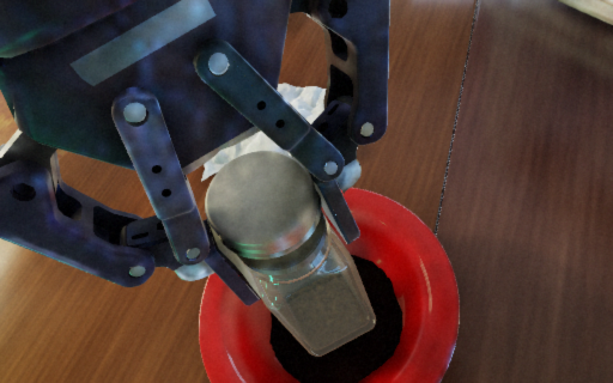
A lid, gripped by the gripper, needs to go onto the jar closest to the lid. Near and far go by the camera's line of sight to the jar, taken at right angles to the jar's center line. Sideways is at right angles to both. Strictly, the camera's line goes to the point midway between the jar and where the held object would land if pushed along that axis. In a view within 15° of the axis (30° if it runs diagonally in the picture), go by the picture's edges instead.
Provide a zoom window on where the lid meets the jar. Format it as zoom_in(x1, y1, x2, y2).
zoom_in(180, 120, 390, 330)
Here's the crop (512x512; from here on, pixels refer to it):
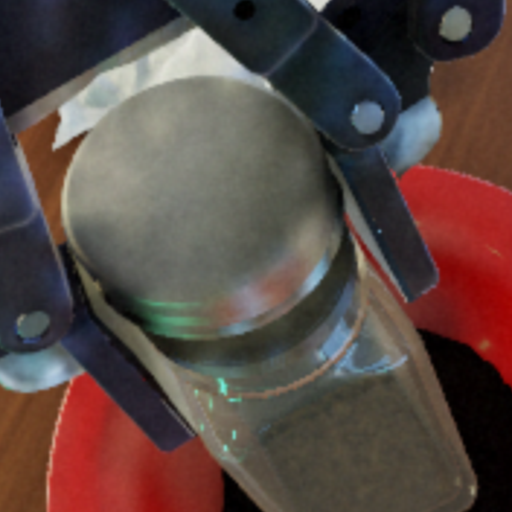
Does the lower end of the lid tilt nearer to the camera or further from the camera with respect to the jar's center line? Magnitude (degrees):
Further, 3.8°
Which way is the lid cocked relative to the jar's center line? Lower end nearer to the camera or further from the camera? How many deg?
Further, 3.8°
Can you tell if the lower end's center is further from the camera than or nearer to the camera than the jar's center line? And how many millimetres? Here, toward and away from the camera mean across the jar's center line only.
Further, 3.5 mm
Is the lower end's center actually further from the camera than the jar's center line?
Yes
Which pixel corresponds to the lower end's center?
[210, 217]
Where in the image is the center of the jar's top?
[233, 257]
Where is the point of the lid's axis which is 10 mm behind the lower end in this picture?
[190, 189]
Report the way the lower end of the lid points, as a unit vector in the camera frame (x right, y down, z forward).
[0.24, 0.50, 0.83]
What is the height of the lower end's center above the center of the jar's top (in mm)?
8.6 mm
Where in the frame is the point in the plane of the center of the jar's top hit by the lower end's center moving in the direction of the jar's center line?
[226, 242]
